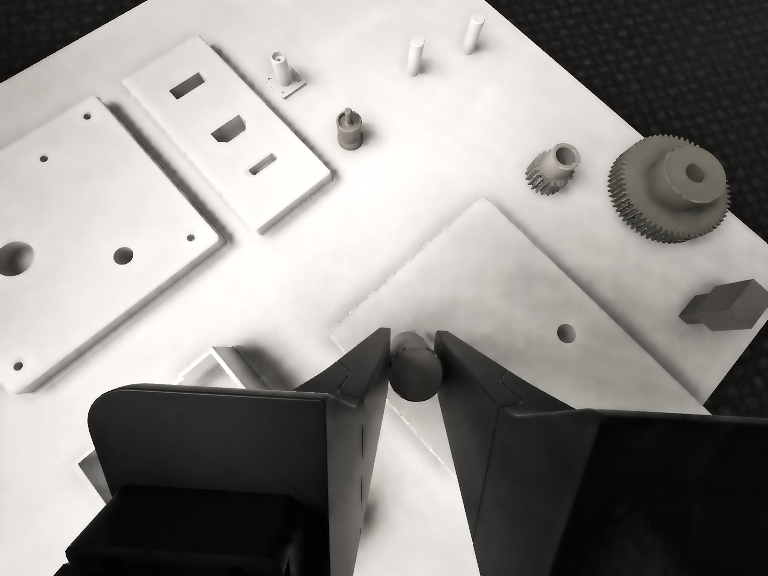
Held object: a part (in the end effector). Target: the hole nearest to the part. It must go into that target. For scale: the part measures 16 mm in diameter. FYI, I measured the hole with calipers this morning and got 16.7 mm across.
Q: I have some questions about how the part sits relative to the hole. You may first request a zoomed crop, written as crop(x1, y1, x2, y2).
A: crop(350, 290, 460, 400)
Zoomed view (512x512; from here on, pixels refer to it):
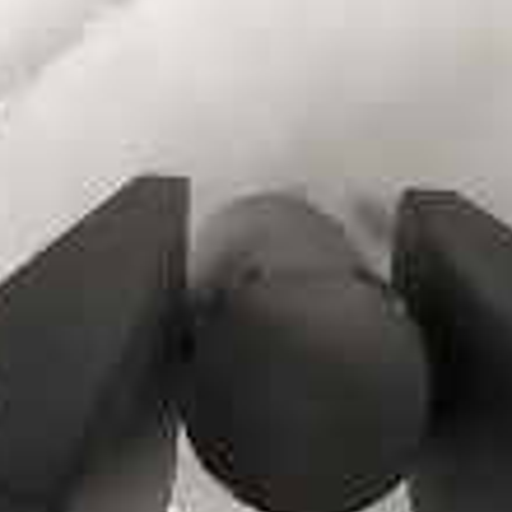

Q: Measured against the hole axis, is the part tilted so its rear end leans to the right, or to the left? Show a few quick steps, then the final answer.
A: Leading end at (268, 277)
30 mm back along its center line: (288, 334)
If it were straight, that would be at (319, 273)
The difference has a component of 31.7 px to the left
At about 13.23 px/mm, that's 31.7 / 13.23 = 2.4 mm
Its rear end leans asin(2.4 / 30) = 5° that way, so its leading end points to the right
So: left

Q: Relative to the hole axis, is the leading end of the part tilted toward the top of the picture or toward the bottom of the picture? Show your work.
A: Leading end at (268, 277)
30 mm back along its center line: (288, 334)
If it were straight, that would be at (319, 273)
The difference has a component of 60.7 px toward the bottom of the picture
At about 13.63 px/mm, that's 60.7 / 13.63 = 4.5 mm
Its rear end leans asin(4.5 / 30) = 9° that way, so its leading end points toward the top of the picture
So: up

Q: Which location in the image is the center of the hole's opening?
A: (299, 275)

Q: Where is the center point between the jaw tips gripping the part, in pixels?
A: (271, 247)

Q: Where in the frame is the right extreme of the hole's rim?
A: (384, 275)

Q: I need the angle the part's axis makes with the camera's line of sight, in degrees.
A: 8

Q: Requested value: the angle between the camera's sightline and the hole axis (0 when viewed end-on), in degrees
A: 9

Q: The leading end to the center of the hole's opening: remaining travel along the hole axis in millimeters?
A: Unclear from nearly end-on: probably 0 to 11 mm. A side view would help.

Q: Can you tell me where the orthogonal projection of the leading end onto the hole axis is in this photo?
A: (303, 274)

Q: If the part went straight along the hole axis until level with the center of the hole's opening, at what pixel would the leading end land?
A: (264, 277)
